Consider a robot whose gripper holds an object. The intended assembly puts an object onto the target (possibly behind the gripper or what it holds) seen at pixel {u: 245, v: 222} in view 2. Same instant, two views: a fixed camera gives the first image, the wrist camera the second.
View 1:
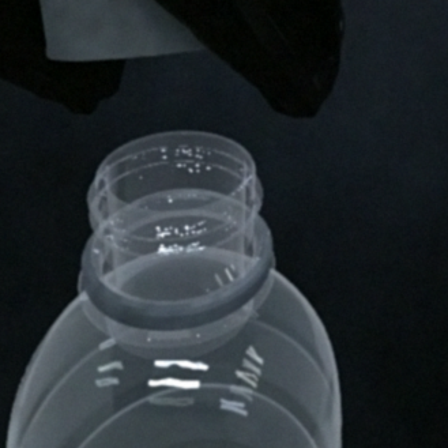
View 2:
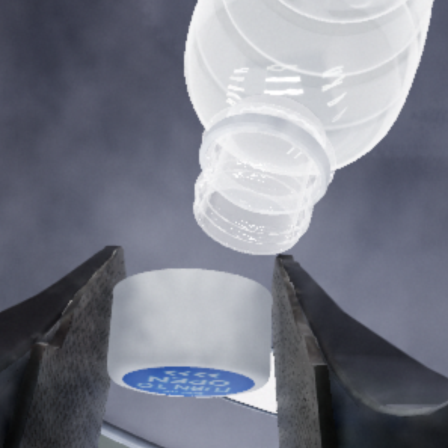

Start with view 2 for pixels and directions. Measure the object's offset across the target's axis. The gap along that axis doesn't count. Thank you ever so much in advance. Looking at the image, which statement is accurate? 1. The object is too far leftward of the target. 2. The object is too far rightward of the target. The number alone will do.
1

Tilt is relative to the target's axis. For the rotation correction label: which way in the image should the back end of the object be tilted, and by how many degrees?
Left, 15.4°

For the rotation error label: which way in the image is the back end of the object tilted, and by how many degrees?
Right, 15.4°

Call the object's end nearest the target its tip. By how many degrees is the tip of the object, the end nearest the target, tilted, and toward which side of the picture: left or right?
15.4° to the left

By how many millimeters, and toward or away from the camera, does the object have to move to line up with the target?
6 mm away from the camera.

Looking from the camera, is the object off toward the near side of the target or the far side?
Near side

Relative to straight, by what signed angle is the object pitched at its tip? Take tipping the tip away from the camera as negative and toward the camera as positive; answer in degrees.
+9.3°

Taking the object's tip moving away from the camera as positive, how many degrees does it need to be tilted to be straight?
9.3°

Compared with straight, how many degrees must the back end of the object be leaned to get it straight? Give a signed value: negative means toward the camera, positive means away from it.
-9.3°
